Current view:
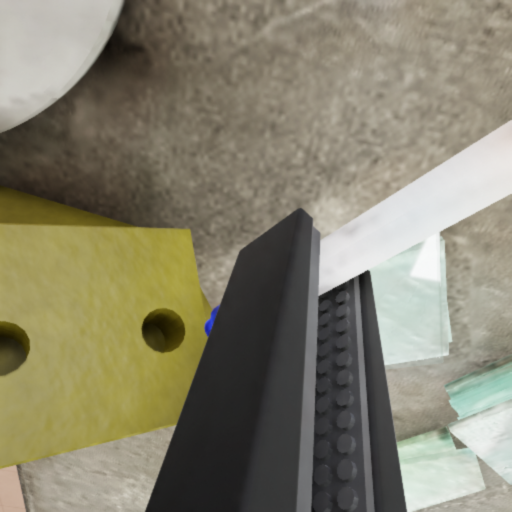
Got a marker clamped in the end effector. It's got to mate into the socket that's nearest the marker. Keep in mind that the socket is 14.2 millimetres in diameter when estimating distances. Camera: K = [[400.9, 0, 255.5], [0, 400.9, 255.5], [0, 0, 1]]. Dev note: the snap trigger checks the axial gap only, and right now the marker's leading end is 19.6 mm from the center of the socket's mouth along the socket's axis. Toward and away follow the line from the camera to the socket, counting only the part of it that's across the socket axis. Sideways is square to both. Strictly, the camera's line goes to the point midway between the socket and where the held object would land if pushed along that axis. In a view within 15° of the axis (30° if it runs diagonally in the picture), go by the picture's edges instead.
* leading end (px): [213, 330]
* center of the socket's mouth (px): [164, 329]
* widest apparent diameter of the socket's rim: 45 px
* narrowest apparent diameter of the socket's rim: 43 px
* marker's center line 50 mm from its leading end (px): [357, 246]
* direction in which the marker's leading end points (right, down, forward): [-0.68, 0.47, 0.56]
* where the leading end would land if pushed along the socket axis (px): [188, 343]
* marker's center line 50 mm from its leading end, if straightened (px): [323, 271]
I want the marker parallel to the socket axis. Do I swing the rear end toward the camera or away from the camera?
toward
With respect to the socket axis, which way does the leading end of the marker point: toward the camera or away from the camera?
toward
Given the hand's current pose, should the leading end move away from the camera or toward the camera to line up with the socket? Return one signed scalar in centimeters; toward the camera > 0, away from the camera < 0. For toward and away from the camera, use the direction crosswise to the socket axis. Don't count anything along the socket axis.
0.48
